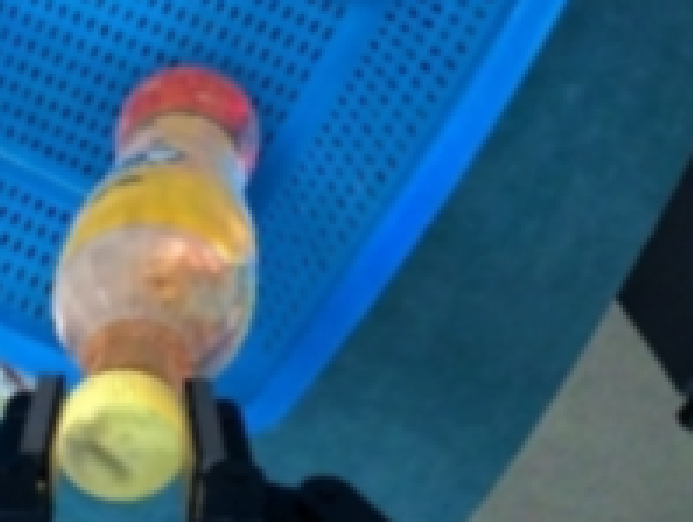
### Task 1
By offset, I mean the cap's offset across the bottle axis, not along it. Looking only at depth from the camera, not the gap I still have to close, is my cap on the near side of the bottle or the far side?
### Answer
It's on the near side.
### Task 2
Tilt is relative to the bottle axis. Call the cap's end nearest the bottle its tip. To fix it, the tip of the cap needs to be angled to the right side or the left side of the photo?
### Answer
It needs to be angled to the right side.
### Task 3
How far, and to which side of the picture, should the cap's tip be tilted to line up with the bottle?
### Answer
6° to the right
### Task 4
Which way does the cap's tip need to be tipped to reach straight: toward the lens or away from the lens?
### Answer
Toward the lens, by 9°.
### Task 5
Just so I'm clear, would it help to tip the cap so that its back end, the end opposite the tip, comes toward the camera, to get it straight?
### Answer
No
